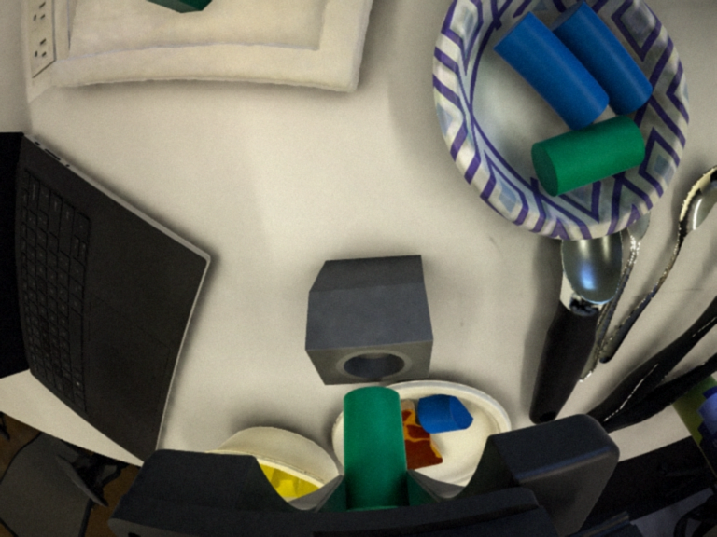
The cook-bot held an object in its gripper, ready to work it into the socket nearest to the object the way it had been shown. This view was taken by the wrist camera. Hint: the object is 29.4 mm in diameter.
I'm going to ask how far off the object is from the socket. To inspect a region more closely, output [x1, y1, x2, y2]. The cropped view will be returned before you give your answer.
[230, 260, 480, 510]
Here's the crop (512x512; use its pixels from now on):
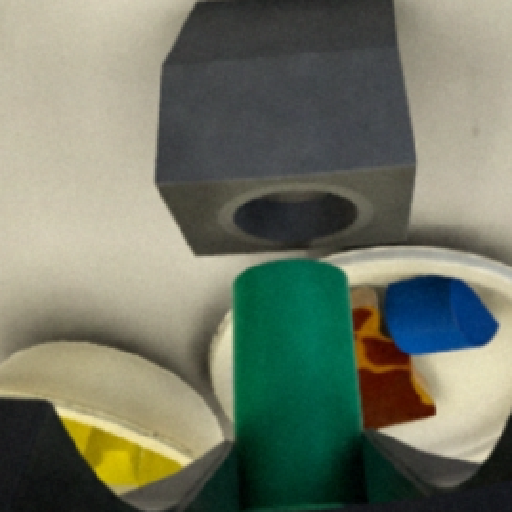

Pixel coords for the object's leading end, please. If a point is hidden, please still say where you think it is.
[290, 284]

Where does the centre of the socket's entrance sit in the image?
[295, 217]

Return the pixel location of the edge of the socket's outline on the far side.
[296, 240]

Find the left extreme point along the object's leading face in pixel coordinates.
[232, 286]

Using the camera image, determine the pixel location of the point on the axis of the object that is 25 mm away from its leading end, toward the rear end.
[295, 375]

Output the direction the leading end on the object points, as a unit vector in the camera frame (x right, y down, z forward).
[-0.03, -0.69, 0.73]

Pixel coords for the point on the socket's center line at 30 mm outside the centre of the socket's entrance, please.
[301, 333]

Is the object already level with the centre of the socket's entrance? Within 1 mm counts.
No

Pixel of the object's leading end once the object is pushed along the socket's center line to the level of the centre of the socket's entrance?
[288, 234]

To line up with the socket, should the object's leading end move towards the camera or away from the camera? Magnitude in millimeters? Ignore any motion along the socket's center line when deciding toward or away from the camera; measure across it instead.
10.8 mm towards

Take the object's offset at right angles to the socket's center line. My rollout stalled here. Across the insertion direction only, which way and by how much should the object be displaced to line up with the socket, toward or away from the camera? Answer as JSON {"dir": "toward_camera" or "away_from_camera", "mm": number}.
{"dir": "toward_camera", "mm": 10.8}

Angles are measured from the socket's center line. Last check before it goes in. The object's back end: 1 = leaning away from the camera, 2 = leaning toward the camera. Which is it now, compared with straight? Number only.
2

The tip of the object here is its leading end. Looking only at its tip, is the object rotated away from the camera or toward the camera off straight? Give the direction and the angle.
Away from the camera, 7°
